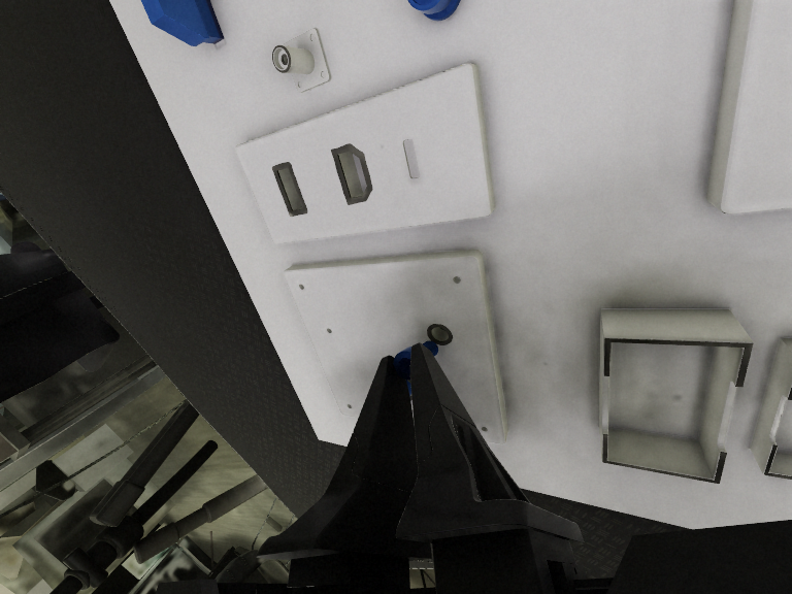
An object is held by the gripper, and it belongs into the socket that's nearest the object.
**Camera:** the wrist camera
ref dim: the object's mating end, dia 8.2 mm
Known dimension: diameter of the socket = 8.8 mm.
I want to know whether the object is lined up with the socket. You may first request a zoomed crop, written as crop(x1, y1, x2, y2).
crop(370, 310, 490, 430)
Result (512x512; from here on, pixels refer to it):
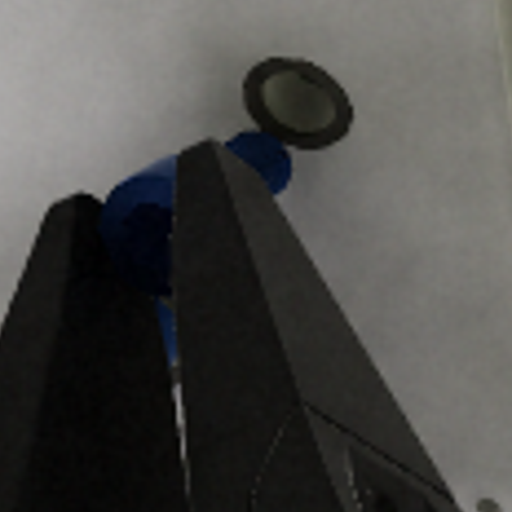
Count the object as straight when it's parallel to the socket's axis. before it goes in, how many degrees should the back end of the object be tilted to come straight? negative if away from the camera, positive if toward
-18°
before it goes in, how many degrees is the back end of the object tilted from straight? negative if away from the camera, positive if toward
+18°
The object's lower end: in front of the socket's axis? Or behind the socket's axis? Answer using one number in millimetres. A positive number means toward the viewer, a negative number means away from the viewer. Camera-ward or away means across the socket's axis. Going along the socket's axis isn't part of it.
-8.9
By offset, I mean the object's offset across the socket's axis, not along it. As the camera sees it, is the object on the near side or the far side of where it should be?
the far side
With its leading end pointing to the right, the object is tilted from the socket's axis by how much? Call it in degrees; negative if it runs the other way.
11
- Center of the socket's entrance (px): [296, 104]
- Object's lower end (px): [259, 163]
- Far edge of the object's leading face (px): [241, 190]
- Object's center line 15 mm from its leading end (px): [207, 200]
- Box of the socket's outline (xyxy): [259, 71, 333, 136]
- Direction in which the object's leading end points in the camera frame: [0.46, -0.13, 0.88]
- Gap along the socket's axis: 2.0 mm
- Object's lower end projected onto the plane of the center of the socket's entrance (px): [265, 153]
